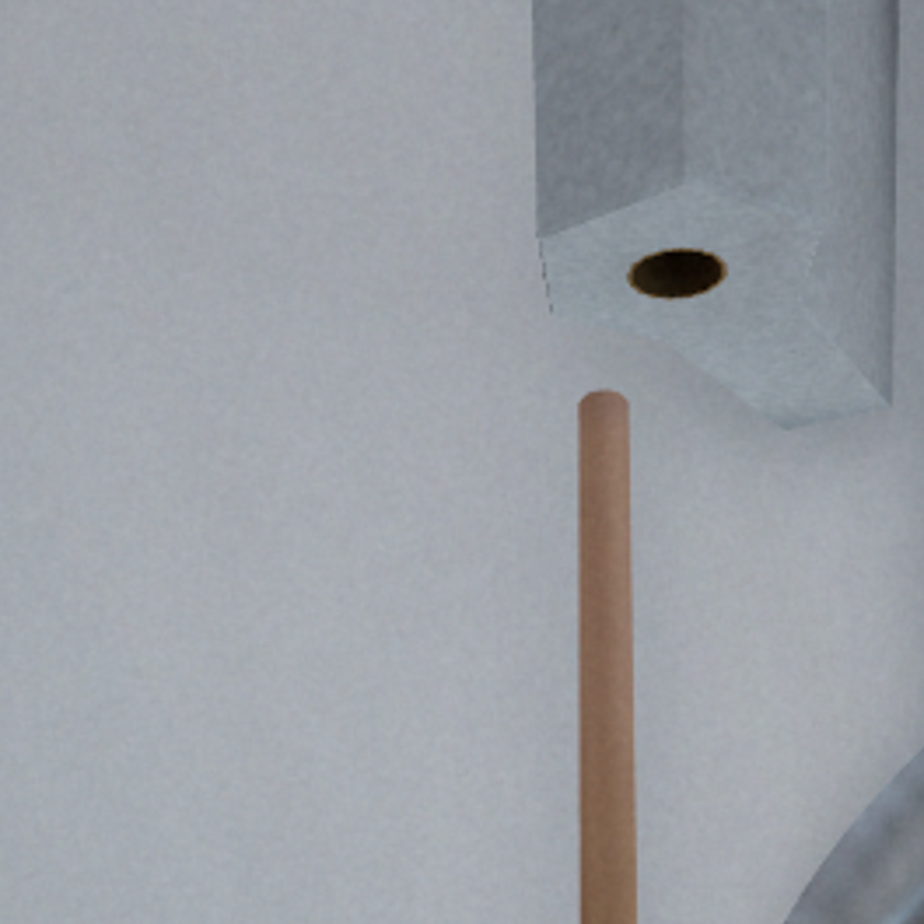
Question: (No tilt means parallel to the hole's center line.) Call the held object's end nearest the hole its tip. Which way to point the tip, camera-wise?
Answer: Away from the camera.
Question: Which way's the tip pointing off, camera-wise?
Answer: Toward the camera.
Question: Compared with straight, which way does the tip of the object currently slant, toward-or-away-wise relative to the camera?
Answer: Toward the camera
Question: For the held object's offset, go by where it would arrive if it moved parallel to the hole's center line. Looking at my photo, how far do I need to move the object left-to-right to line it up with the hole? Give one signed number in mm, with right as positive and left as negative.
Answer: +7 mm
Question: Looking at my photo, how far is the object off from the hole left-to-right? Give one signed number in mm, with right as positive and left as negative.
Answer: -7 mm
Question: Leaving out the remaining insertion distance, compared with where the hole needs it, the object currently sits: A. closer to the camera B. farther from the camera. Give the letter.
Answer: A
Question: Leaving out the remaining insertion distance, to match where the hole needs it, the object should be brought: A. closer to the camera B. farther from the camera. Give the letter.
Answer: B
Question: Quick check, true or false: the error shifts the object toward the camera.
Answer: True
